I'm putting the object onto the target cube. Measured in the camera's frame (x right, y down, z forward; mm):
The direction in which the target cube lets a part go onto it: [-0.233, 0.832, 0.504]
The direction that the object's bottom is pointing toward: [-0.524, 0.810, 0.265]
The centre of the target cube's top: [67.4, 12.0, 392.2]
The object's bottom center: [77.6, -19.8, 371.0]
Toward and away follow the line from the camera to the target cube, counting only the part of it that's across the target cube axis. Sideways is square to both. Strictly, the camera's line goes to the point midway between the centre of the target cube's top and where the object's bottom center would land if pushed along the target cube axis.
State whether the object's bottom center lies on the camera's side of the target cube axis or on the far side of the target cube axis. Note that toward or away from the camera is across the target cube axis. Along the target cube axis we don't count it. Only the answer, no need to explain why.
camera's side

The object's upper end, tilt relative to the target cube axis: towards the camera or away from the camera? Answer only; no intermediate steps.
away

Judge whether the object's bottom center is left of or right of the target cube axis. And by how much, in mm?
1.5 mm right

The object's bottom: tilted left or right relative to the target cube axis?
left
